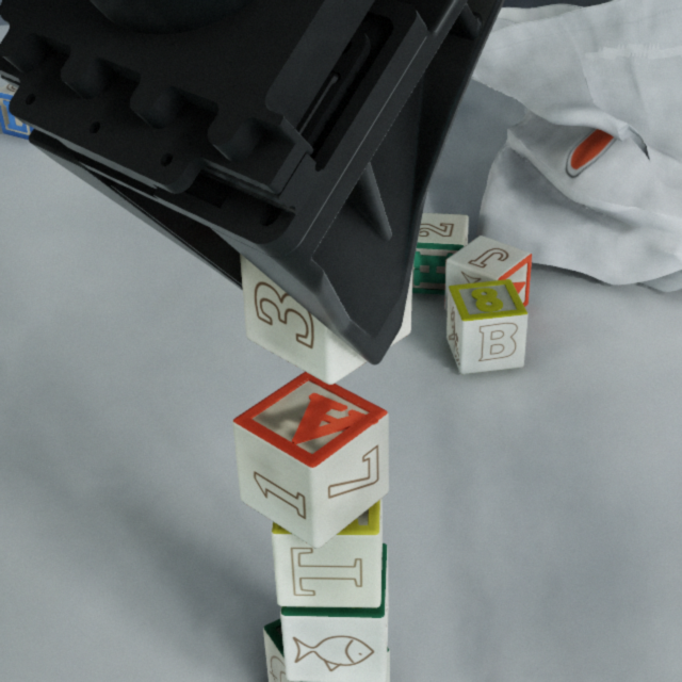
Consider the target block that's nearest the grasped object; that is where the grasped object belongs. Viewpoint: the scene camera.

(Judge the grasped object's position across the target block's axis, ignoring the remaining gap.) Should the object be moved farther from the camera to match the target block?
Yes
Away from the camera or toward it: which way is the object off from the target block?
toward
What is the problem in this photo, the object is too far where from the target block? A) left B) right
B
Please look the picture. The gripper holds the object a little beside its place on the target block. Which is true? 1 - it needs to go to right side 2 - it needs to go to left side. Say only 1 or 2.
2
